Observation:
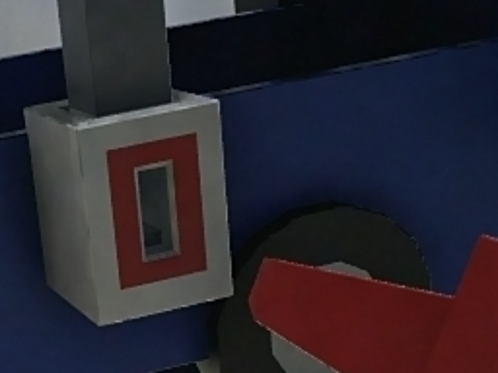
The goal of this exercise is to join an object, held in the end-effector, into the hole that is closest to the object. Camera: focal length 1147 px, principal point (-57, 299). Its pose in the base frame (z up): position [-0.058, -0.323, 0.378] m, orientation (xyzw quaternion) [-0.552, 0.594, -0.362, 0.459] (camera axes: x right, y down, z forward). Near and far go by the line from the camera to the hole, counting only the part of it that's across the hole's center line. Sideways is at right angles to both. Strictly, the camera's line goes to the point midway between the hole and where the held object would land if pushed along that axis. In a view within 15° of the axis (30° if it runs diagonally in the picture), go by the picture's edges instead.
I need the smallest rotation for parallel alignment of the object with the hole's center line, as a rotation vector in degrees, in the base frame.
[0, 0, 1]

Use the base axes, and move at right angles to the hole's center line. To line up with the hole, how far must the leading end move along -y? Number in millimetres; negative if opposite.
0.4

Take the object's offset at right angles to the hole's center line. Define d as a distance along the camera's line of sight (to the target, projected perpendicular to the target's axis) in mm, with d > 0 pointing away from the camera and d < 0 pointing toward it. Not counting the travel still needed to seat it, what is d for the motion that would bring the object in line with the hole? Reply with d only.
-0.8

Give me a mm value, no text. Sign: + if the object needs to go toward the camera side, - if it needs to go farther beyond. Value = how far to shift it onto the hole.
0.8

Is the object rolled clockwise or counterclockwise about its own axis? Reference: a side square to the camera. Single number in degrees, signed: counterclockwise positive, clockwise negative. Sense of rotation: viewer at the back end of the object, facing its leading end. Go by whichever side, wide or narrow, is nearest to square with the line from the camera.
12

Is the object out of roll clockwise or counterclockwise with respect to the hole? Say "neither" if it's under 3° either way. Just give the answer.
Clockwise

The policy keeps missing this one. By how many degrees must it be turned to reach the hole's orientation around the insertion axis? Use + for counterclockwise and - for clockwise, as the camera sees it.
26°

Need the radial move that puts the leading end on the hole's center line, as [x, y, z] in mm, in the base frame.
[0.1, -0.4, 1.9]

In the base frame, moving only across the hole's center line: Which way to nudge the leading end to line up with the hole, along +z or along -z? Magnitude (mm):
1.9 mm +z

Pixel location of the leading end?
(261, 282)

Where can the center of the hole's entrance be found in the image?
(158, 211)

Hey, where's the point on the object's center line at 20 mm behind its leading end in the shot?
(354, 333)

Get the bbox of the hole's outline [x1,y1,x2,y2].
[137, 163, 177, 259]

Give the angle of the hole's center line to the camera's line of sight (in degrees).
27

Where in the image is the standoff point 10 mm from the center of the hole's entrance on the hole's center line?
(187, 227)

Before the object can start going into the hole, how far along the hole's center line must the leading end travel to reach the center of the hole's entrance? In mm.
31.5 mm

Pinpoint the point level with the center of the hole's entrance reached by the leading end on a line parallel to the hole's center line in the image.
(156, 224)

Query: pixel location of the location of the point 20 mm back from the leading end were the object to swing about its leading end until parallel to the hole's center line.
(355, 332)
